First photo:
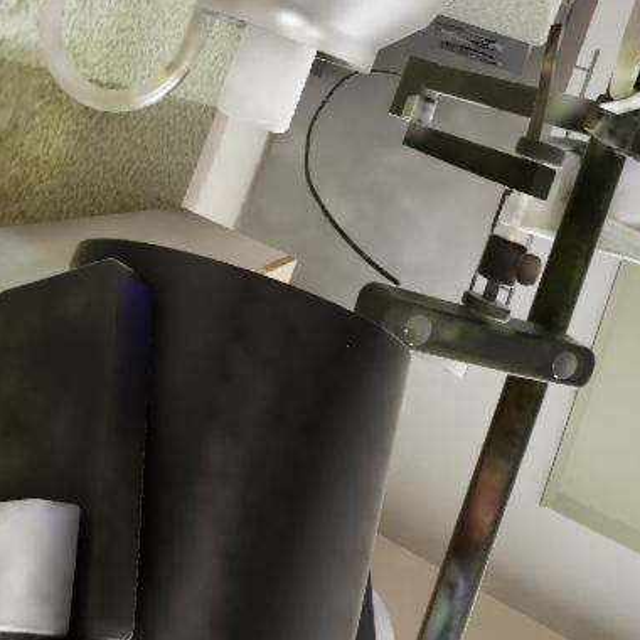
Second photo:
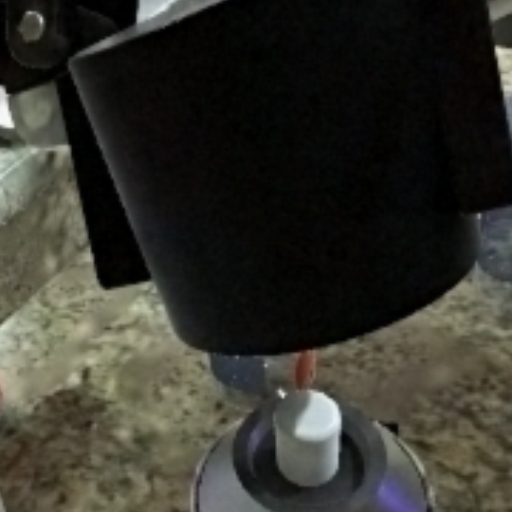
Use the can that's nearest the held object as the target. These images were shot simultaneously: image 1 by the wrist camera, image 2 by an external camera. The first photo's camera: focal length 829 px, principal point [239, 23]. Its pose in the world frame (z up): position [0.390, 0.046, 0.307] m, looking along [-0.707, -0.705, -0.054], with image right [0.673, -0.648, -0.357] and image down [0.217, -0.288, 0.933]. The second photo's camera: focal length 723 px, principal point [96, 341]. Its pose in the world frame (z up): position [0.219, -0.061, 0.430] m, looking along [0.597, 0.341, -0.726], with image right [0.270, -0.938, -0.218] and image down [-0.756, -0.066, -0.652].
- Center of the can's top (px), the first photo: [249, 122]
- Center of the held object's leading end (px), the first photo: [239, 304]
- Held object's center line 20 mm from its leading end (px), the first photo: [195, 448]
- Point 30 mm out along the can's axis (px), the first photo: [181, 301]
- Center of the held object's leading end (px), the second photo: [313, 274]
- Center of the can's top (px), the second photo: [306, 412]
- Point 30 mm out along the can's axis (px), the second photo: [305, 301]
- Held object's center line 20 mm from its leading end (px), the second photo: [280, 165]
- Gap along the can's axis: 25.5 mm
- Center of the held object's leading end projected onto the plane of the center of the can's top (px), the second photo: [313, 368]
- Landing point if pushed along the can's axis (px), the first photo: [299, 144]
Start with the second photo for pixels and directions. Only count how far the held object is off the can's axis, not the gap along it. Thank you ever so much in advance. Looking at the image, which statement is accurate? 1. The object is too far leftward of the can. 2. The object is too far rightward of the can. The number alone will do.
2
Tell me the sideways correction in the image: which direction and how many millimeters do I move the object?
Left, 1.4 mm
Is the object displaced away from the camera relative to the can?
Yes
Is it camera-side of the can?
No.
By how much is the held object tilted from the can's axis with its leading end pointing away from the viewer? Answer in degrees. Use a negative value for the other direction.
-20
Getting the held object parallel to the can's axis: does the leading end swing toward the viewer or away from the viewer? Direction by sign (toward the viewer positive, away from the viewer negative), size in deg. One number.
-20
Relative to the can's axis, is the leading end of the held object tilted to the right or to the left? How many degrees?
15 degrees right
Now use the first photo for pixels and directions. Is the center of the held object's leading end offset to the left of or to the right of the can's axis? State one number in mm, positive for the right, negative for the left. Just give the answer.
+8.4
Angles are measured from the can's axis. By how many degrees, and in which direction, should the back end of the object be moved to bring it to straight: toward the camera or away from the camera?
24°, away from the camera
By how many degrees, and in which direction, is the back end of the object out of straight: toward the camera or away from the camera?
24°, toward the camera
